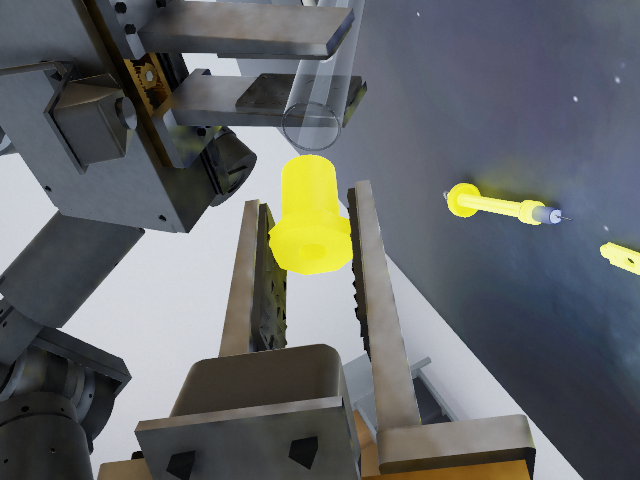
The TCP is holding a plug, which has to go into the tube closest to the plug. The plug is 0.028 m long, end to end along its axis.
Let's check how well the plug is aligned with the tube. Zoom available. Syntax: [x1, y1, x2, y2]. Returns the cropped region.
[210, 90, 460, 340]
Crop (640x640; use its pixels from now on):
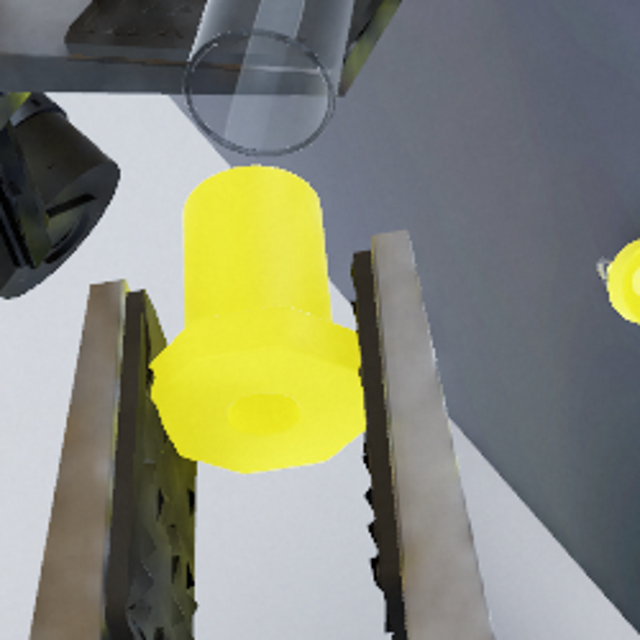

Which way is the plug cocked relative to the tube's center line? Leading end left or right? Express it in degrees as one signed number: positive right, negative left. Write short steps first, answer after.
Leading end at (251, 210)
20 mm back along its center line: (260, 350)
If it were straight, that would be at (224, 328)
The difference has a component of 40.5 px right
At about 9.25 px/mm, that's 40.5 / 9.25 = 4.4 mm
Its back end leans asin(4.4 / 20) = 13° that way, so its leading end points left
So: -13

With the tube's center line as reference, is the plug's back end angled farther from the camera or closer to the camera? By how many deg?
Farther, 7°

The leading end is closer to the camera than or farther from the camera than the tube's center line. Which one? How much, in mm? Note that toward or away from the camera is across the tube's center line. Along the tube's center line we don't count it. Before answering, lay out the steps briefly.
Leading end at (251, 210), tube at (258, 96)
Gap along the axis ≈ 17.8 mm
Pushed straight in, it lands at (273, 119)
Its miss has a component of 18.6 px farther from the camera
Scale that way ≈ 6.6 px/mm
Offset = 18.6 / 6.6 = 2.8 mm
So: Farther, 2.8 mm

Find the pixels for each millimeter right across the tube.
8.2

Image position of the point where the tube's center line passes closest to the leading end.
(235, 187)
